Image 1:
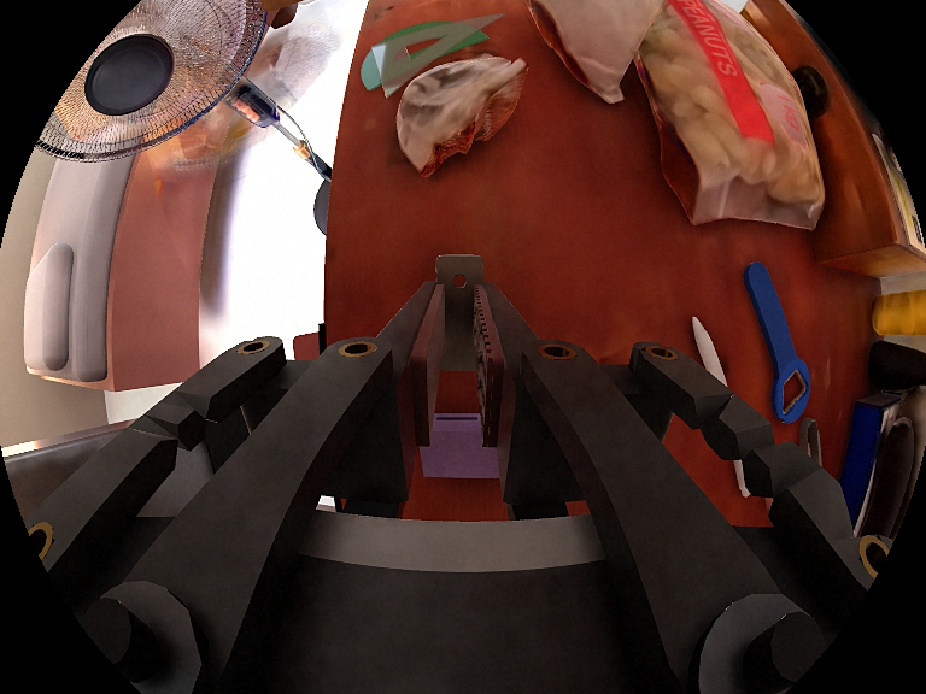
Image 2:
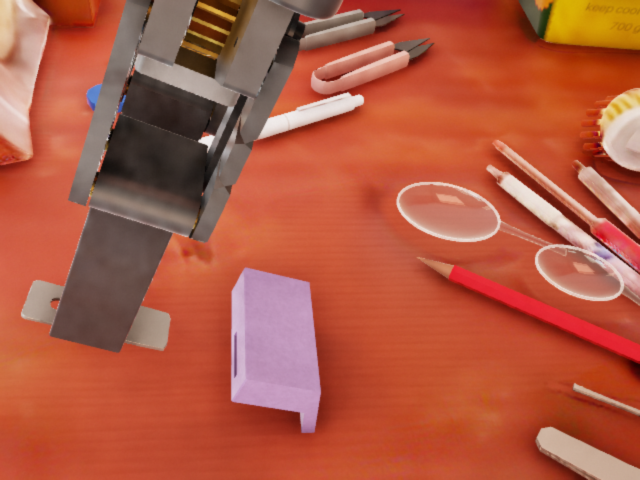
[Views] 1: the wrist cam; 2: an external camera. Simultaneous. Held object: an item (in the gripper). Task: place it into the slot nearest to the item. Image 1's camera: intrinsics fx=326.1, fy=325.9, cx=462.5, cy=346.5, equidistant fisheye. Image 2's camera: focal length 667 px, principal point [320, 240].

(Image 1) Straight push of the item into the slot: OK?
Not yet. Tilt the item's tail end 3° left, pivoting on its leading end. Roll it 6° clockwise, as seen from its tail end. Move the item 2 mm left and 2 mm to the far side. Then slide it straight in.
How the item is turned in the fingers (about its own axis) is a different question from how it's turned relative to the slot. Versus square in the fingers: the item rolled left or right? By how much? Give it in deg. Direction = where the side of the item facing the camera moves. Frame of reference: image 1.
Right, 2°
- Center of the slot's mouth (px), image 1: [457, 418]
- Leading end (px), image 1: [459, 370]
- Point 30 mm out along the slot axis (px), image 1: [453, 359]
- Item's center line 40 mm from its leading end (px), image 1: [459, 275]
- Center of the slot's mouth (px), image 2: [235, 354]
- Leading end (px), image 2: [168, 332]
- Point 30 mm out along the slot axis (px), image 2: [154, 339]
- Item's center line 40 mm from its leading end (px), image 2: [51, 303]
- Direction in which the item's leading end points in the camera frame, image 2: [0.91, 0.28, 0.32]
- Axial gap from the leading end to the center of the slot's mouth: 26 mm
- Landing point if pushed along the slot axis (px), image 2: [237, 345]
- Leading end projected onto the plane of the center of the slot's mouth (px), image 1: [462, 421]
